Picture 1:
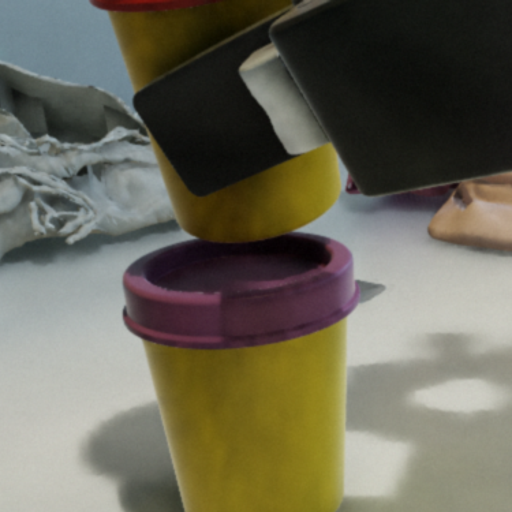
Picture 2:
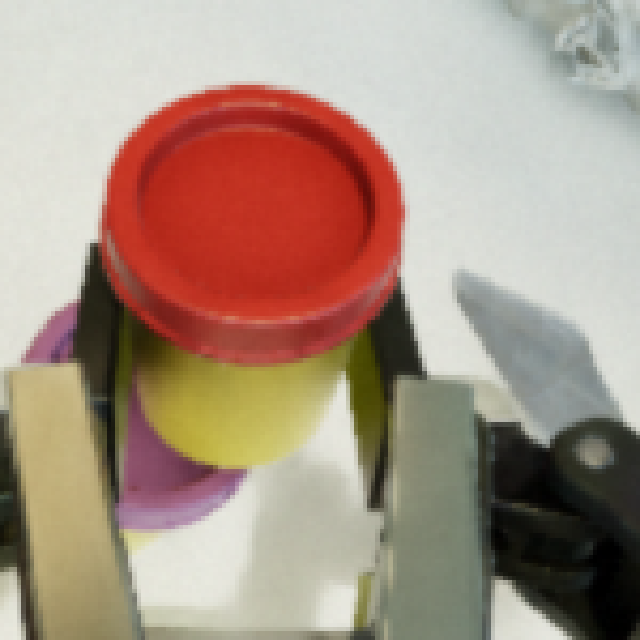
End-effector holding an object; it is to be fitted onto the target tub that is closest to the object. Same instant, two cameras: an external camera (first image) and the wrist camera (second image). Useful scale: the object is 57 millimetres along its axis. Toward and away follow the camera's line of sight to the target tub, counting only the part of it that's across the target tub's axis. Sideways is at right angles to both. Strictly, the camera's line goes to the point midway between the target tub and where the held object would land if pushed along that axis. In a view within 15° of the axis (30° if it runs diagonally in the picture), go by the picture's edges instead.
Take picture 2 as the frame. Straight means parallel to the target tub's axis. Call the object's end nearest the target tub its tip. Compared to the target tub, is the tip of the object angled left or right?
Right.

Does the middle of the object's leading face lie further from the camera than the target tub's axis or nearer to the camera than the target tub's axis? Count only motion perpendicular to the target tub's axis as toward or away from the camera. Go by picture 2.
Further

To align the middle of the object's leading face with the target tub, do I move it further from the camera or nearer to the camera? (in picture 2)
Nearer

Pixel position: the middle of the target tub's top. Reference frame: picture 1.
(238, 260)

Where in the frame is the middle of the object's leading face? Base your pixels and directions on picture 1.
(259, 203)

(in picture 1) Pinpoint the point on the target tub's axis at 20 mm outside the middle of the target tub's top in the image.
(227, 163)

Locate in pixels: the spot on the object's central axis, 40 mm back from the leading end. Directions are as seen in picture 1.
(216, 16)

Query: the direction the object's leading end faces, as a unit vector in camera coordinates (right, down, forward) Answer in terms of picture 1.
[0.14, 0.82, 0.56]

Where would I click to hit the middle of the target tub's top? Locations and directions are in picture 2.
(147, 392)

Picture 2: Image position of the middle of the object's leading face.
(235, 380)

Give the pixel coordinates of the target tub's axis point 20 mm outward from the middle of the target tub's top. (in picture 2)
(173, 345)

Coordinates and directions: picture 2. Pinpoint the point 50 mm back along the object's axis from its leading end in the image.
(252, 222)

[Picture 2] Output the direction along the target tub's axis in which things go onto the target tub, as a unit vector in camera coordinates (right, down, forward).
[-0.28, 0.62, 0.74]

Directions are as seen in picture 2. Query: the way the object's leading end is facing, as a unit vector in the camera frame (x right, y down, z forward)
[-0.04, 0.66, 0.75]

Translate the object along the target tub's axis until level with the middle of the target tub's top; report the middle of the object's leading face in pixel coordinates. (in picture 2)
(222, 398)

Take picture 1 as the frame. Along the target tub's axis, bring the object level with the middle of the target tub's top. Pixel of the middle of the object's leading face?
(263, 240)

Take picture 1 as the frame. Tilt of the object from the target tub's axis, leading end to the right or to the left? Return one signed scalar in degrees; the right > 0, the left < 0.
+7

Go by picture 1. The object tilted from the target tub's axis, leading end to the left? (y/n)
No
